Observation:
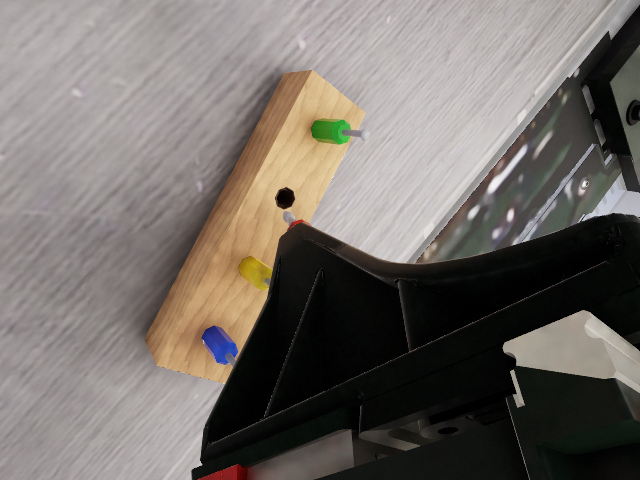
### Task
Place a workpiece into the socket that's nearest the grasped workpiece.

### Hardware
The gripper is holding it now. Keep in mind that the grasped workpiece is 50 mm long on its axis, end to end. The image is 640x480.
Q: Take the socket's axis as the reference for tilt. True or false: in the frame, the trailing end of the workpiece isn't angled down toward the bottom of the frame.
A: False
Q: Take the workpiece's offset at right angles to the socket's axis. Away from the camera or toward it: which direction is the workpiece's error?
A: Toward the camera.
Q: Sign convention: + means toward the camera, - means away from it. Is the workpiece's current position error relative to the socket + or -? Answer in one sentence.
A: The error is +.
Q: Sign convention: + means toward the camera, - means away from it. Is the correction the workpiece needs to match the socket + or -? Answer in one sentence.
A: The correction is -.
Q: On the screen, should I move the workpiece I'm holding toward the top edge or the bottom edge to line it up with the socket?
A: top
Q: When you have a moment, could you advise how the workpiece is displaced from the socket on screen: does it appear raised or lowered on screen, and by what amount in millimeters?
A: Lowered, 5 mm
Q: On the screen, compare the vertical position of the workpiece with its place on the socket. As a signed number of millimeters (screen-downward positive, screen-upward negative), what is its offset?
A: +5 mm
